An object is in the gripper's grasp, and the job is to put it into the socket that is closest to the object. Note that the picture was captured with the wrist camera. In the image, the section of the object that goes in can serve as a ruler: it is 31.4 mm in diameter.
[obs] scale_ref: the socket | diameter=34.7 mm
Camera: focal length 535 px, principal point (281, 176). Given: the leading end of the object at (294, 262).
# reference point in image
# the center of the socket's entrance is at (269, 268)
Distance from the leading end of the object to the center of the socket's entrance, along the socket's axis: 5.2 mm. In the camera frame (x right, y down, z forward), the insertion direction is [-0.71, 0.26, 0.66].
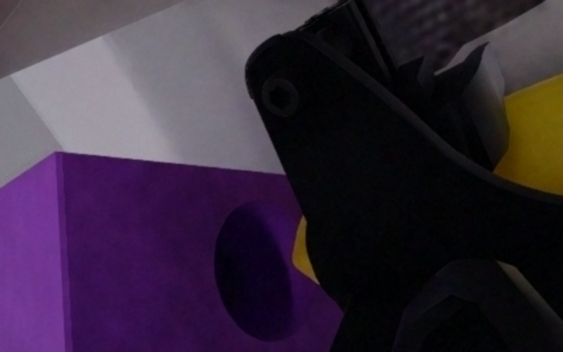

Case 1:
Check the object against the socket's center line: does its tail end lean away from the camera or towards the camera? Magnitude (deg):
Away, 21 degrees

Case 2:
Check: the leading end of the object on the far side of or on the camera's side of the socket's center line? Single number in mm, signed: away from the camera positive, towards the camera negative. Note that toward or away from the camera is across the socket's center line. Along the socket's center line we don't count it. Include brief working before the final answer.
Leading end at (294, 262), socket at (269, 268)
Gap along the axis ≈ 5.2 mm
Pushed straight in, it lands at (278, 265)
Its miss has a component of 9.9 px away from the camera
Scale that way ≈ 2.81 px/mm
Offset = 9.9 / 2.81 = 3.5 mm
=> 3.5

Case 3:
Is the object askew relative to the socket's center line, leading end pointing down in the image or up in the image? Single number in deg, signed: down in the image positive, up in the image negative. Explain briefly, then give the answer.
Leading end at (294, 262)
50 mm back along its center line: (496, 182)
If it were straight, that would be at (491, 220)
The difference has a component of 39.2 px up in the image
At about 5.07 px/mm, that's 39.2 / 5.07 = 7.7 mm
Its tail end leans asin(7.7 / 50) = 9° that way, so its leading end points down in the image
=> 9
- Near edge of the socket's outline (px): (215, 280)
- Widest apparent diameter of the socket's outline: 143 px
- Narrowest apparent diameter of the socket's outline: 99 px
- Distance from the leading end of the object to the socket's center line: 3.5 mm
